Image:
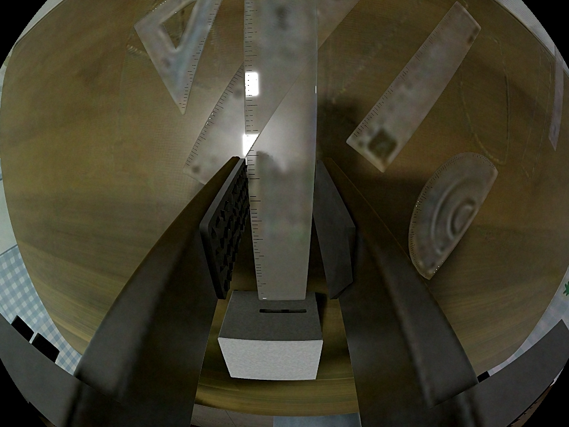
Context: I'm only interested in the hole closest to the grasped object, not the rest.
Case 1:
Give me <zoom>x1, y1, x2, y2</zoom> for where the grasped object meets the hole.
<zoom>150, 100, 420, 370</zoom>
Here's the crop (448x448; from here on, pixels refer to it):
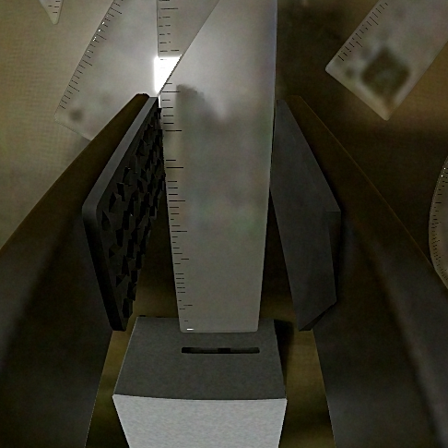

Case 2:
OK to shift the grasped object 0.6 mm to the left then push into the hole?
Not yet. That move goes the wrong way. Tilt the grasped object's back end 9 degrees away from the viewer, pivoting on its leading end. Move the grasped object 0.6 mm to the right. Then push it straight in.
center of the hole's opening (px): [220, 350]
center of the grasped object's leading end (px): [218, 332]
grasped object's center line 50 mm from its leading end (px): [217, 215]
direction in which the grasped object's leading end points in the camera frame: [0.00, 0.89, 0.46]
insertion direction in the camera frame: [0.00, 0.95, 0.32]
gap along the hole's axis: 9.8 mm
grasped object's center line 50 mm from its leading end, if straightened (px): [216, 203]
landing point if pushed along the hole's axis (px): [218, 351]
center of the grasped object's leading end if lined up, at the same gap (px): [220, 331]
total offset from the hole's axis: 0.6 mm
